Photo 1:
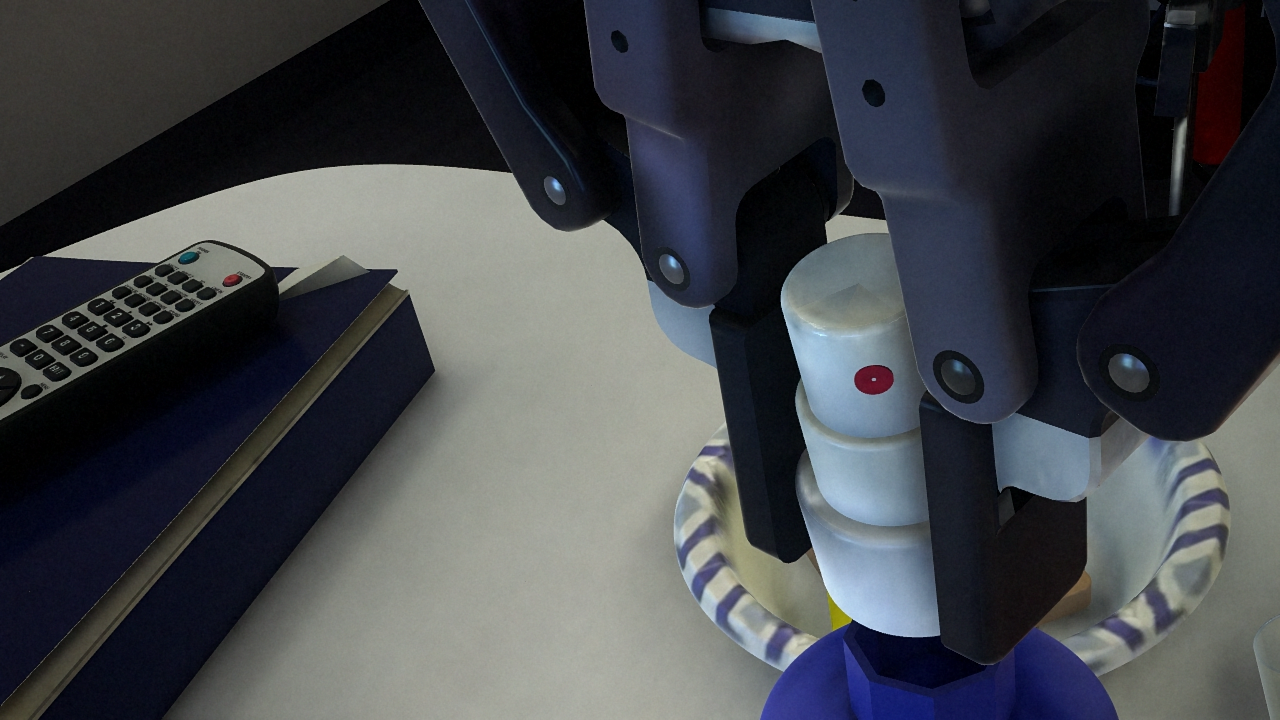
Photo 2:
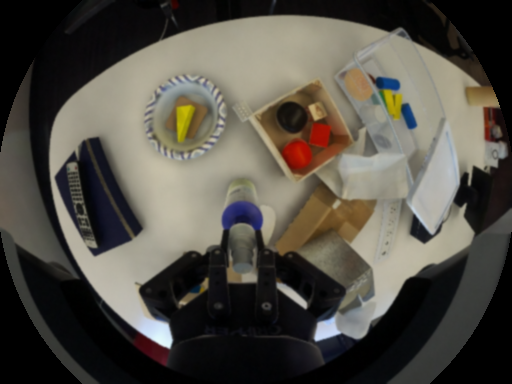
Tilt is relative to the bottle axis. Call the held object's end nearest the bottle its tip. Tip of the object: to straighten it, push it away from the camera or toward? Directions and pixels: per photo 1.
Toward
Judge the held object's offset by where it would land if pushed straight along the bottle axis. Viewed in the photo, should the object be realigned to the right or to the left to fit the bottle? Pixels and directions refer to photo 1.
Left
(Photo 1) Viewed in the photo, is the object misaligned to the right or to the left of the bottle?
Right
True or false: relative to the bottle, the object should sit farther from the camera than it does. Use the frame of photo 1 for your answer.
False
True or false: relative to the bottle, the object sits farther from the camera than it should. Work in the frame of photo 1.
True
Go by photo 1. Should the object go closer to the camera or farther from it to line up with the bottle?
Closer
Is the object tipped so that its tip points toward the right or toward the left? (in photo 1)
Its tip points toward the right.
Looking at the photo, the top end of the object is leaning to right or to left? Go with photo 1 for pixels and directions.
left
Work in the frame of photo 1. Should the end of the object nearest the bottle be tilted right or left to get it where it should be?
left
